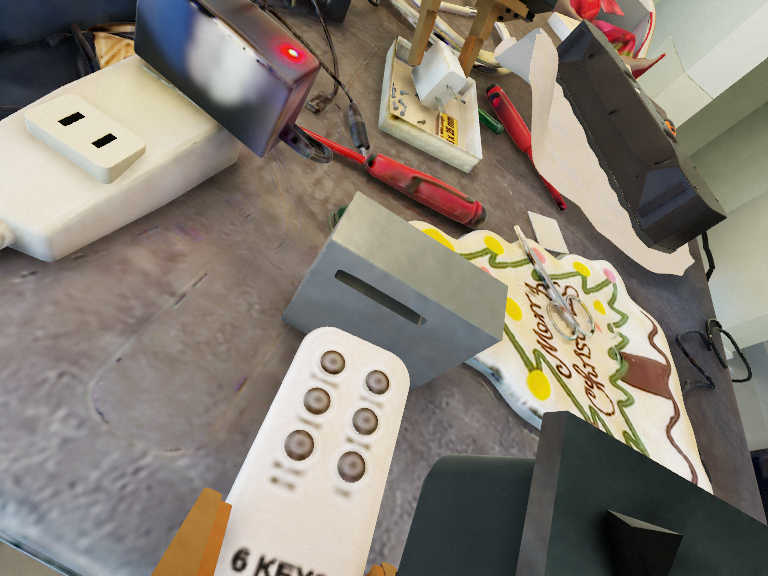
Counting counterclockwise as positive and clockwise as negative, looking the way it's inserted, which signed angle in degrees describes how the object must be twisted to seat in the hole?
-6.7°

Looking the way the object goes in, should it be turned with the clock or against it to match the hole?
With it

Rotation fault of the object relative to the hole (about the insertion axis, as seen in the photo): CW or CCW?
CCW
